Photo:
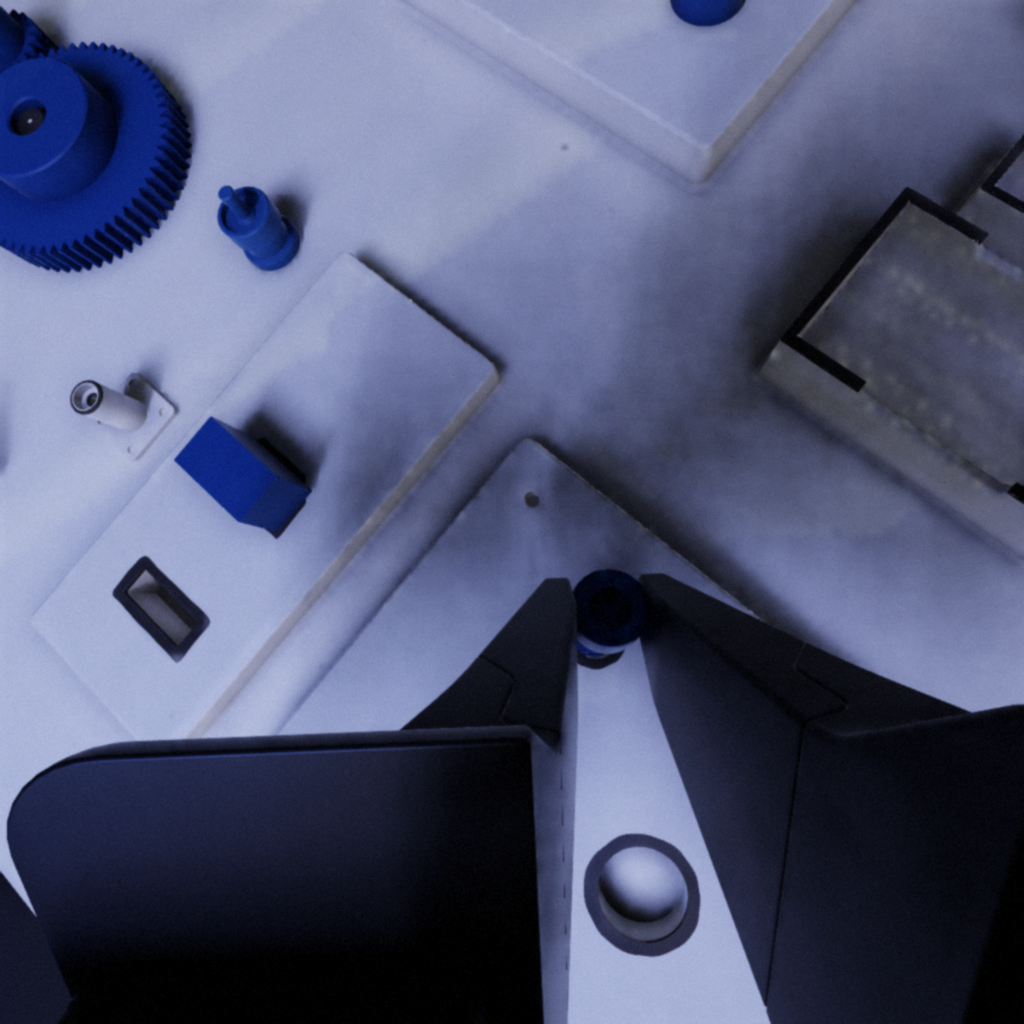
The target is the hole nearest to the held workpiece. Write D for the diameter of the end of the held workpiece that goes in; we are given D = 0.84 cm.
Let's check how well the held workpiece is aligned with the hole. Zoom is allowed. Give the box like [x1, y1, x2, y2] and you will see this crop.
[550, 590, 650, 690]
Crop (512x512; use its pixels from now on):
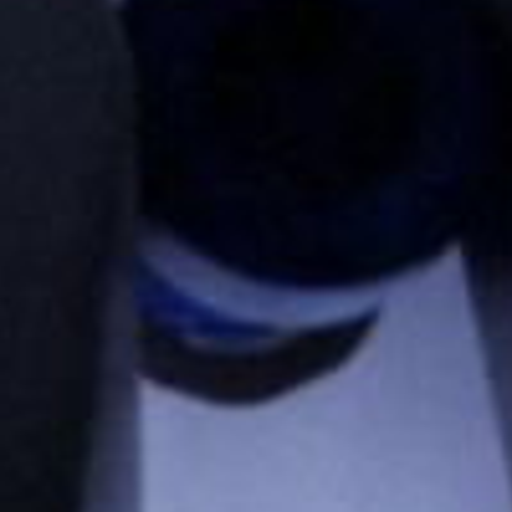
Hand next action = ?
Tilt the held workpiece's tail end 6° to the left and 11° toward the bottom of the picture, pivoting on its leading end. Then slide it straight in.
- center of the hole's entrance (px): [234, 242]
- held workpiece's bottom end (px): [222, 241]
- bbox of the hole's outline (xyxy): [124, 131, 344, 354]
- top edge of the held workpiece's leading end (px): [219, 136]
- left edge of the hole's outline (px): [123, 241]
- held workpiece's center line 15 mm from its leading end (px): [258, 175]
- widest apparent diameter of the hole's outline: 224 px
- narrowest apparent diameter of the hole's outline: 217 px
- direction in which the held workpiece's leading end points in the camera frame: [0.04, 0.34, 0.94]
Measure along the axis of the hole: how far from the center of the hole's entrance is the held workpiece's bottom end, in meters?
Can't tell exactly when looking along the axis: roughly 0.000 to 0.008 m. A side view would help.
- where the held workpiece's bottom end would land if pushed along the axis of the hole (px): [224, 238]
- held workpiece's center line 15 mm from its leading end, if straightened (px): [213, 260]
